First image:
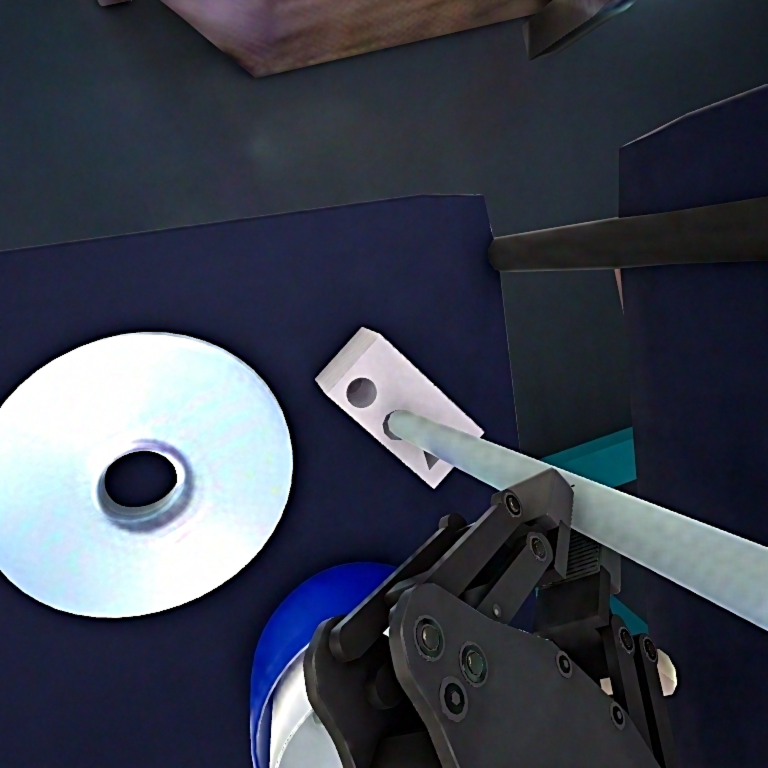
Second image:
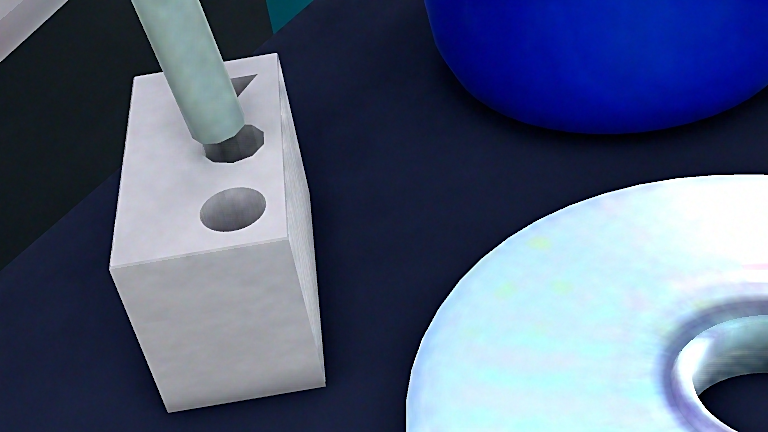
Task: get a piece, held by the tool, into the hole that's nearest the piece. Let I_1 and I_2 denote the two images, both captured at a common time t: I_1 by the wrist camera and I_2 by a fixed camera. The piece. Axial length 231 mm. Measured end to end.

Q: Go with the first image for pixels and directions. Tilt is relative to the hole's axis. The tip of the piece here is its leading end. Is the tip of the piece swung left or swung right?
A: It's swung left.

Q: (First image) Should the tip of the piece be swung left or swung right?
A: It should be swung right.

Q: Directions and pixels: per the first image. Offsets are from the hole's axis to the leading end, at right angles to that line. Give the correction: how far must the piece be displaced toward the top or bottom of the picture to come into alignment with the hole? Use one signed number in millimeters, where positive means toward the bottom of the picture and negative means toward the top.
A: +2.7 mm

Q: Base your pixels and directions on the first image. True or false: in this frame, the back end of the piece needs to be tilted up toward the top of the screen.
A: False

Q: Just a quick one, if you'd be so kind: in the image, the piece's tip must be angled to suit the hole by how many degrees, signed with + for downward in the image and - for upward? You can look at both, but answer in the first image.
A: -4°
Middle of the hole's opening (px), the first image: (397, 425)
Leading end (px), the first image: (400, 422)
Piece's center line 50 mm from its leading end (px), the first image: (439, 440)
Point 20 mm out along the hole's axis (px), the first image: (408, 434)
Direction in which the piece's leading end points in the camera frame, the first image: [-0.29, -0.08, 0.95]
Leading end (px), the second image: (218, 126)
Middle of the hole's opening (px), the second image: (232, 143)
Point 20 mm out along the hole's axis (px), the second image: (213, 71)
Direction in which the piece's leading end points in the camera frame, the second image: [0.23, 0.73, 0.64]
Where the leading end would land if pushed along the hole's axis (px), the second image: (225, 149)
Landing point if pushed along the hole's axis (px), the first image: (397, 419)

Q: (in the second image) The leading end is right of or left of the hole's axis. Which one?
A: Left

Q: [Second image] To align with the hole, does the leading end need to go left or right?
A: Right
